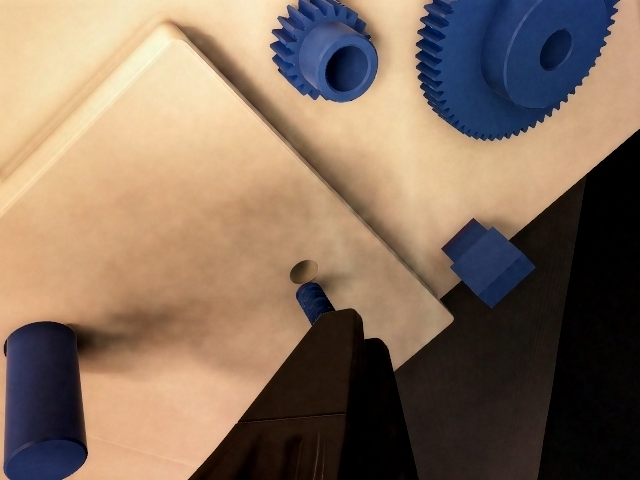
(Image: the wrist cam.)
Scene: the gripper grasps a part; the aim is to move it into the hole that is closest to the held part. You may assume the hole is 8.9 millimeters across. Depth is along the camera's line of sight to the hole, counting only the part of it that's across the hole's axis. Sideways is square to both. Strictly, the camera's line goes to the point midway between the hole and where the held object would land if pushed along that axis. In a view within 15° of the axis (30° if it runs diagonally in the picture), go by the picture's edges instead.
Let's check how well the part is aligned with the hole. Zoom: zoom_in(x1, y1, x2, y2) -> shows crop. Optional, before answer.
zoom_in(250, 220, 360, 330)
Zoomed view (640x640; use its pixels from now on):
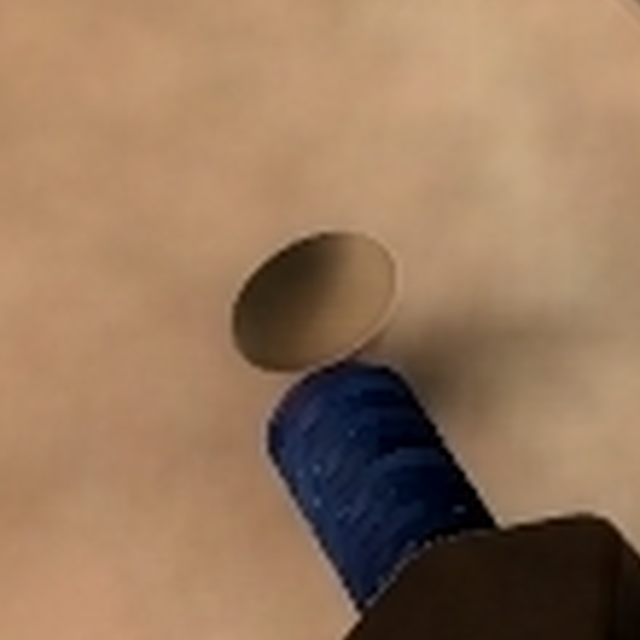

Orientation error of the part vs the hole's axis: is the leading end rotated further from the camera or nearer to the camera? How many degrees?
7 deg further

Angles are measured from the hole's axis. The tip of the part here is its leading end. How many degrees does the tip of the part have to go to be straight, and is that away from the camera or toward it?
7°, toward the camera

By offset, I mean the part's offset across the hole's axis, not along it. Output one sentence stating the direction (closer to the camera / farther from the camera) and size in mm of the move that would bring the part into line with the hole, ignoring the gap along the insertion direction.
Move it 6.3 mm closer to the camera.

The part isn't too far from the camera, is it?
Yes, it is.

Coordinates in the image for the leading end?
[338, 420]

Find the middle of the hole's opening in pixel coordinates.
[316, 304]

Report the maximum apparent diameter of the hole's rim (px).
176

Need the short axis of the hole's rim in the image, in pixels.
122

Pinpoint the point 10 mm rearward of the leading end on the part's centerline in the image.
[406, 534]

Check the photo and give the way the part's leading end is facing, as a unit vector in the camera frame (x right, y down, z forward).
[-0.36, -0.49, 0.80]

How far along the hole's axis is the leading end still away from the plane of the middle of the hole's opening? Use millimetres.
2.0 mm

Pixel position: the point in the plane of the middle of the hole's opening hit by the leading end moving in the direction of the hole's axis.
[324, 397]

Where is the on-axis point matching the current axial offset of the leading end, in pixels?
[330, 328]
